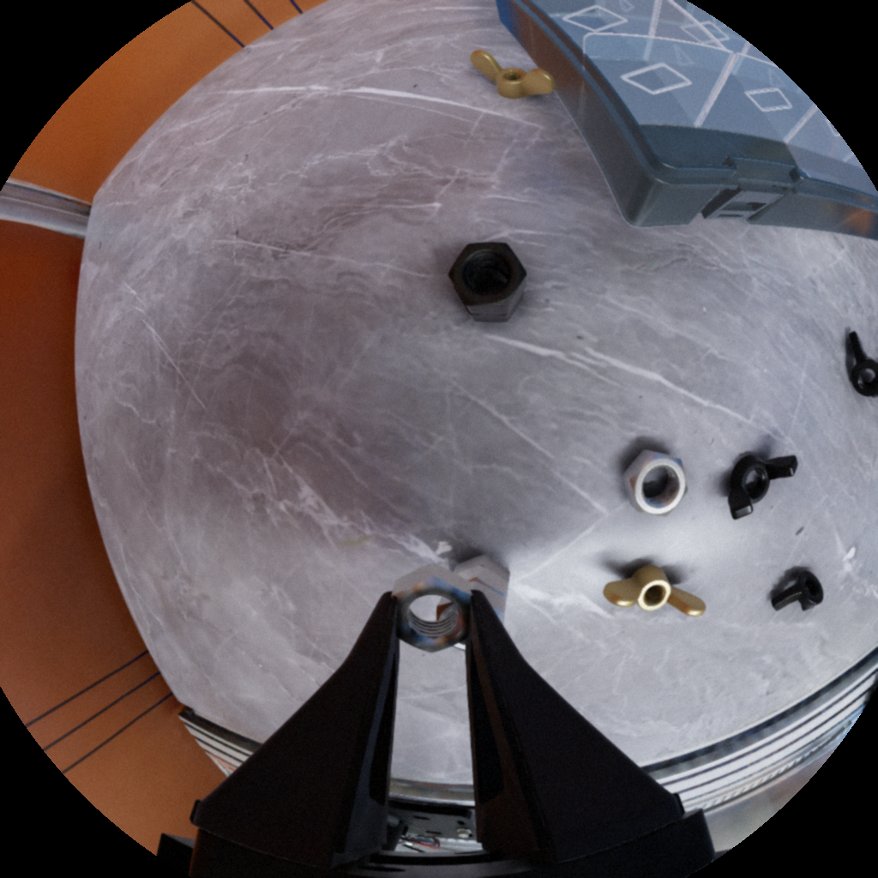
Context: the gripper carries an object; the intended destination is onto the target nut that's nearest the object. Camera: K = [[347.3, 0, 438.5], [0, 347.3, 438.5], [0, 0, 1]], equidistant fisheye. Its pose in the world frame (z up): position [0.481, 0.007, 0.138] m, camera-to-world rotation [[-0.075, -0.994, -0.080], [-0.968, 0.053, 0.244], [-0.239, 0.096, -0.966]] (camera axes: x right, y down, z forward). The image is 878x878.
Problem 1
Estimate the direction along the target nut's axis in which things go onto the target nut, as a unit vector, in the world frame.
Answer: [0.00, 0.00, -1.00]

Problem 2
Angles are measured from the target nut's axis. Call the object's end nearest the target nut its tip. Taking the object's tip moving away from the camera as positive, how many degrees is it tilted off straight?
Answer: 8.8°

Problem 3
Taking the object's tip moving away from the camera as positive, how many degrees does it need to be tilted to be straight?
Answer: -8.8°

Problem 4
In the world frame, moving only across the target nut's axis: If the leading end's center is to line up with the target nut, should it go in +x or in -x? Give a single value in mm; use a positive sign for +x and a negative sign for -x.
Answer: -16.8
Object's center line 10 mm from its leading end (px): (432, 615)

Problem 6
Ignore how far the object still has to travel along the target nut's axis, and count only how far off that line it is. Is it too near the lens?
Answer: Yes

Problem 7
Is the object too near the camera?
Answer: Yes
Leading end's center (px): (432, 599)
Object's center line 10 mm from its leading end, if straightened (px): (423, 616)

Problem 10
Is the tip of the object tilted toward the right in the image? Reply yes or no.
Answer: no

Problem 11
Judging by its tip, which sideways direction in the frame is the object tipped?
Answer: Left
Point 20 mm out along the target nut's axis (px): (456, 664)
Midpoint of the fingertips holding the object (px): (432, 604)

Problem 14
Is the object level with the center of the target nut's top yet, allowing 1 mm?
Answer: No
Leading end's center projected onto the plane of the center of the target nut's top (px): (438, 586)
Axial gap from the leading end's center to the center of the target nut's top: 8.8 mm
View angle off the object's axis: 27.6 degrees
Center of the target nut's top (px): (468, 627)
